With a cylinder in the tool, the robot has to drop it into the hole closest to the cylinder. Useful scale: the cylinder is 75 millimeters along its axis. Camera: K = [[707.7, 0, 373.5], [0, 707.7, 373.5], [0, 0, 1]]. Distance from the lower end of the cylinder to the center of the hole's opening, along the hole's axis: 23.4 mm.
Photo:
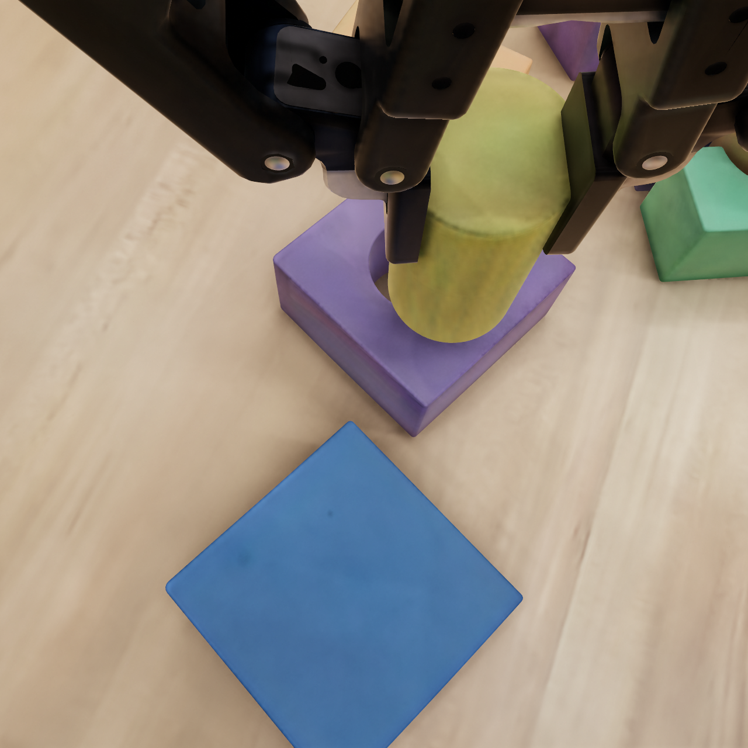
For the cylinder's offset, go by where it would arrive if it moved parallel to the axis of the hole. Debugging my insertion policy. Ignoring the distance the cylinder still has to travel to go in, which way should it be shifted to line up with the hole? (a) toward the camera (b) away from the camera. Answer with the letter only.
b
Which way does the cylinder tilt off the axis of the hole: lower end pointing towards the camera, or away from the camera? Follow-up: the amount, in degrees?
8 deg away
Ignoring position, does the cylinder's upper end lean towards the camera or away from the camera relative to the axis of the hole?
Towards
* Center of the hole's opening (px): (425, 262)
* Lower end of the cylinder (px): (450, 283)
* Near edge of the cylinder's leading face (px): (435, 341)
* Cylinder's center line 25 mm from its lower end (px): (460, 250)
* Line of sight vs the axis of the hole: 31 deg
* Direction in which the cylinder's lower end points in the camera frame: [-0.01, 0.23, 0.97]
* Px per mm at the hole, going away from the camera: 2.5
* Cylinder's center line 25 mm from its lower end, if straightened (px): (464, 238)
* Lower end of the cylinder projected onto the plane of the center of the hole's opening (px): (440, 316)
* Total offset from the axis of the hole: 21 mm
